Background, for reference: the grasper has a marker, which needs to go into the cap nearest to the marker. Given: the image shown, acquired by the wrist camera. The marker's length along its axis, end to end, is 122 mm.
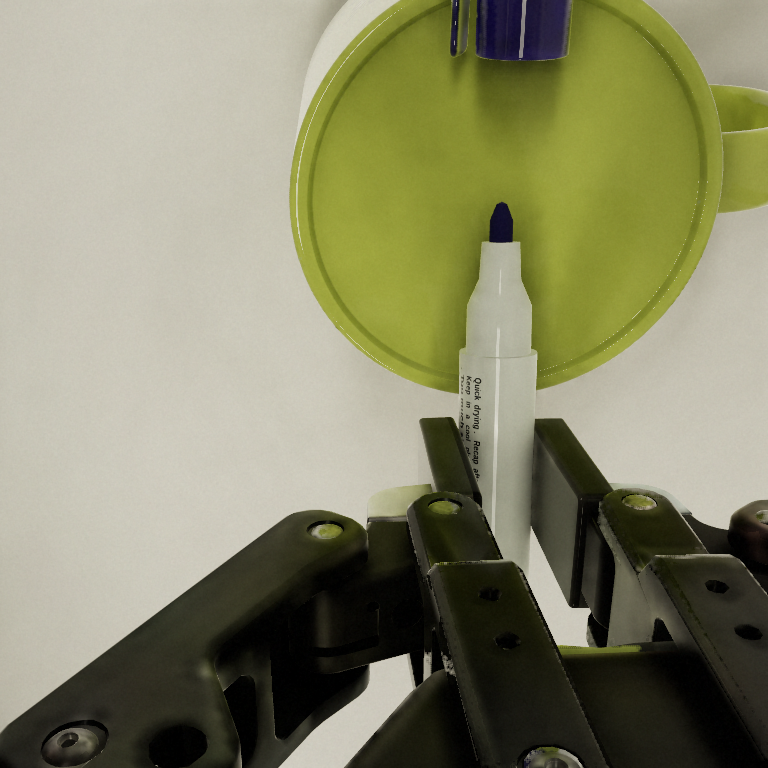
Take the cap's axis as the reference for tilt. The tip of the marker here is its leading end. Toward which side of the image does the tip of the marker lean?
Left

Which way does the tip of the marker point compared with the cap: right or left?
Left

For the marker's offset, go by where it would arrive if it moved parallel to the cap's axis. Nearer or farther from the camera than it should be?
farther

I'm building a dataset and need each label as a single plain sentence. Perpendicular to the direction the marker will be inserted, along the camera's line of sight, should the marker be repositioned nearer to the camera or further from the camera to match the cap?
It should be repositioned nearer to the camera.

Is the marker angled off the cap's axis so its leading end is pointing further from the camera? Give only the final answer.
yes

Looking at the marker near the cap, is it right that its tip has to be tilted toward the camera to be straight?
Yes
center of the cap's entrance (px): [521, 55]
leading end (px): [501, 201]
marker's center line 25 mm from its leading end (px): [498, 333]
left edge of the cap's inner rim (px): [482, 55]
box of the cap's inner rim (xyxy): [482, 50, 561, 60]
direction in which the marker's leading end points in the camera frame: [-0.01, -0.98, -0.22]
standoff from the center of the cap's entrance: 26.1 mm
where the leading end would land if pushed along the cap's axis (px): [509, 52]
